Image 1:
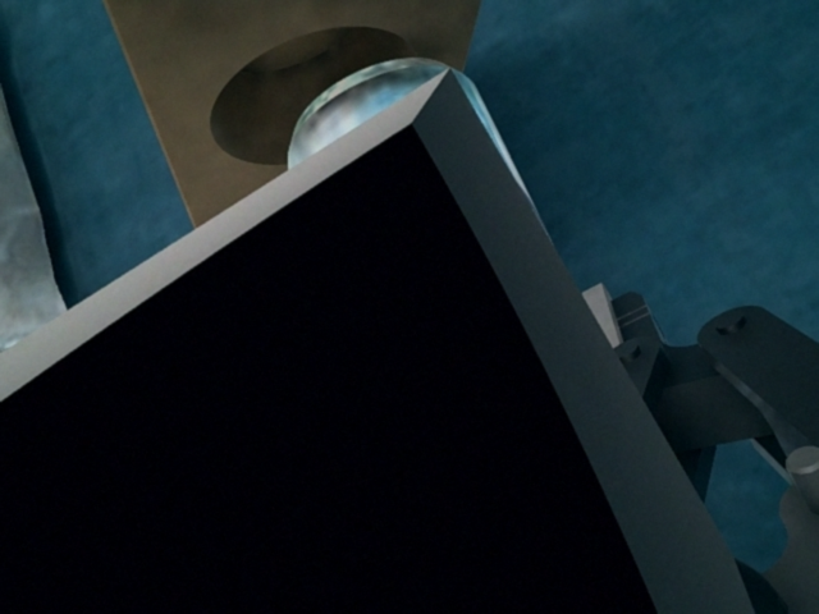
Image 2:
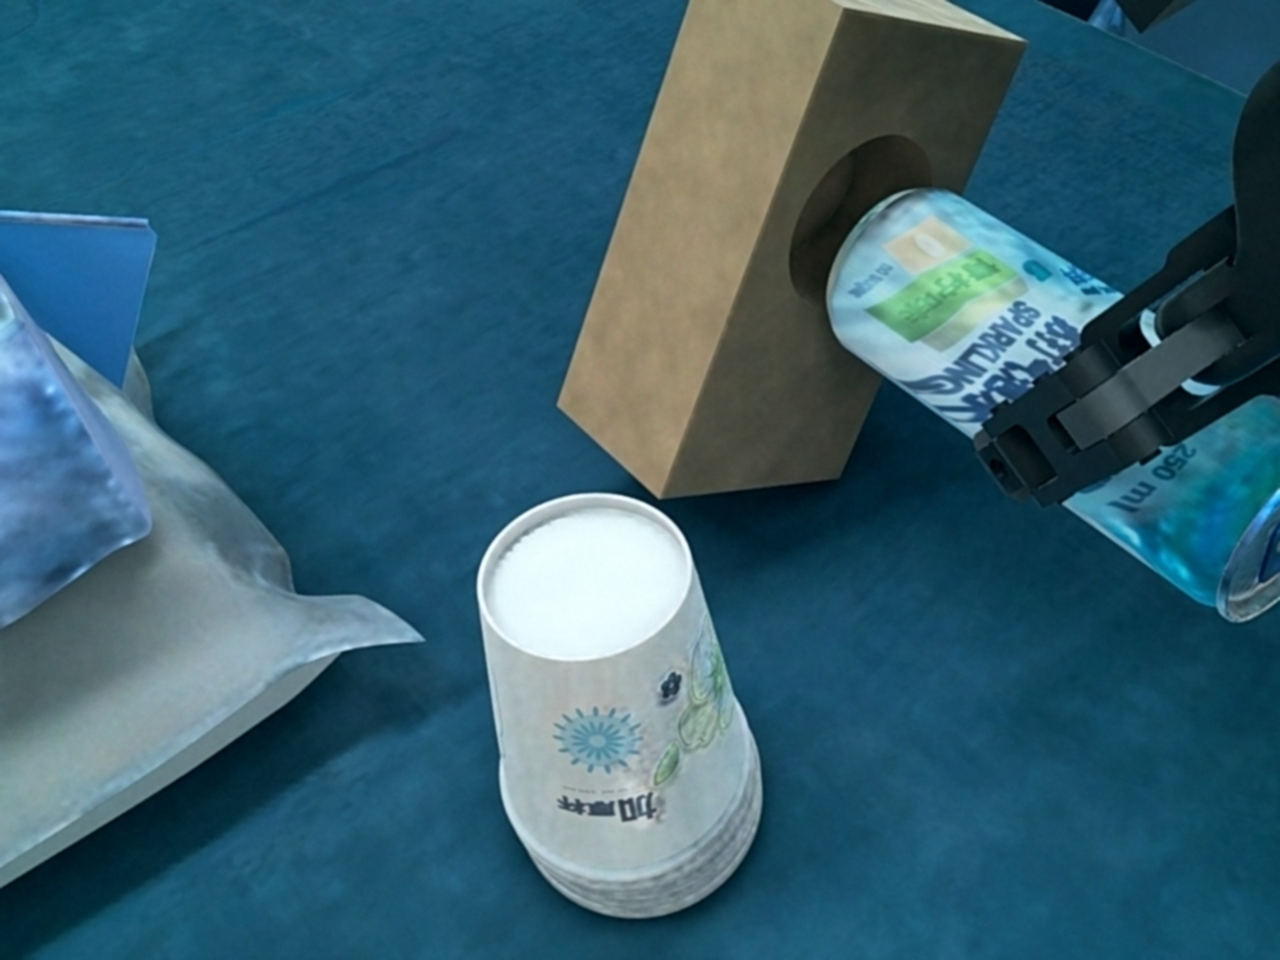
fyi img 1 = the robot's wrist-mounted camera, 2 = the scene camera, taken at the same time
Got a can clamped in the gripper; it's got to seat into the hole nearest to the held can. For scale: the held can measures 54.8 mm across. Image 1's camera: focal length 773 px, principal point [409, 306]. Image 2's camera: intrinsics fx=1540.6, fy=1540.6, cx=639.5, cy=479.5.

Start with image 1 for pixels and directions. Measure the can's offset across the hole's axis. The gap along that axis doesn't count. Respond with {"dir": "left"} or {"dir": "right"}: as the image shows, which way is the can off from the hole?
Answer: {"dir": "right"}
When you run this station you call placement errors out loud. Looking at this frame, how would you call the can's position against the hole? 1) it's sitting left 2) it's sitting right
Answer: 2
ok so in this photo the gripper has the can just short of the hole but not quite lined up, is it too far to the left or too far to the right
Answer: too far to the right
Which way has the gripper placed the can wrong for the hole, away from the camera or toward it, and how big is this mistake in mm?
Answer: Away from the camera, 15 mm.
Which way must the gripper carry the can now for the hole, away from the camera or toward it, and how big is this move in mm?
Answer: Toward the camera, 15 mm.
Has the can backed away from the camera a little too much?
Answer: Yes
